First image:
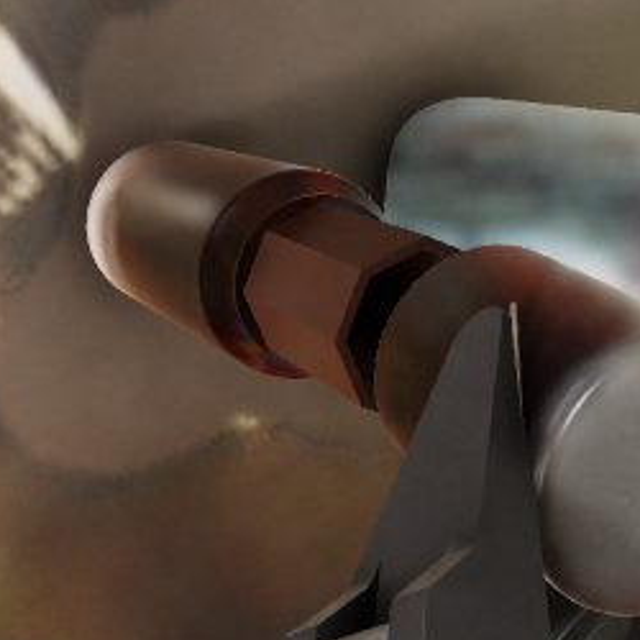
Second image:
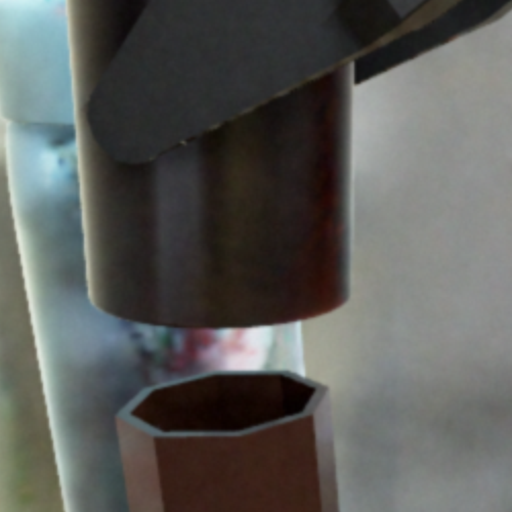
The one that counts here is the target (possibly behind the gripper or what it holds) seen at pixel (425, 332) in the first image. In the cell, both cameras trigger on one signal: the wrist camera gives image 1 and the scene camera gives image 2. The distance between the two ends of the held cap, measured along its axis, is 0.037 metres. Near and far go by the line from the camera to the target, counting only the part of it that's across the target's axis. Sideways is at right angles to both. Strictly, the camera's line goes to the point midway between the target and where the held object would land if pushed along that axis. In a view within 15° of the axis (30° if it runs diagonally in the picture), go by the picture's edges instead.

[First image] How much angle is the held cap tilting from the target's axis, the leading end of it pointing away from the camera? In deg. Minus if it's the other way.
0
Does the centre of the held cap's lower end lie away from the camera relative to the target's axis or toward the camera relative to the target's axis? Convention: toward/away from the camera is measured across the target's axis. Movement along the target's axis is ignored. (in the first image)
away
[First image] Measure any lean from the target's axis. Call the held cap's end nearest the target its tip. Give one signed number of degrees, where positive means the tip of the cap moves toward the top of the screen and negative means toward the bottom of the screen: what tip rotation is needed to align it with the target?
-4
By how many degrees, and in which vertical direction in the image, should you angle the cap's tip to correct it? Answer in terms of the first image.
4° down
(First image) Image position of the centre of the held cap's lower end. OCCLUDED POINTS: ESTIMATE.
(487, 364)
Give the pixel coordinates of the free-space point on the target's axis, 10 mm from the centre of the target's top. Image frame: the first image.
(463, 349)
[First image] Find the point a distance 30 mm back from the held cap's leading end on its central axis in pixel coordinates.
(625, 451)
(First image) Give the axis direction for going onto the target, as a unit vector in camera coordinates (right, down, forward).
[-0.50, -0.20, 0.84]
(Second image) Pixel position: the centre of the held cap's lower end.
(225, 293)
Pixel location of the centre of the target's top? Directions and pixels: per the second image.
(225, 400)
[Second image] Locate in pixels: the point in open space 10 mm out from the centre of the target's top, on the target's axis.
(216, 318)
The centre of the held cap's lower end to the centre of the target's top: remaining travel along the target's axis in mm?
12.3 mm
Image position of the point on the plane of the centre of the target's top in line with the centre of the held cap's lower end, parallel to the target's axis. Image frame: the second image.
(236, 393)
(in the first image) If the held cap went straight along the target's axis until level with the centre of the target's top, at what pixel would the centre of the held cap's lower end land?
(440, 342)
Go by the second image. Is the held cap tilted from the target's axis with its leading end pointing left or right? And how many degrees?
left, 3°
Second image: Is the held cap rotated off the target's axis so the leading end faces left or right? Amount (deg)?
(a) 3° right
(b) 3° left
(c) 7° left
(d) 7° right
b
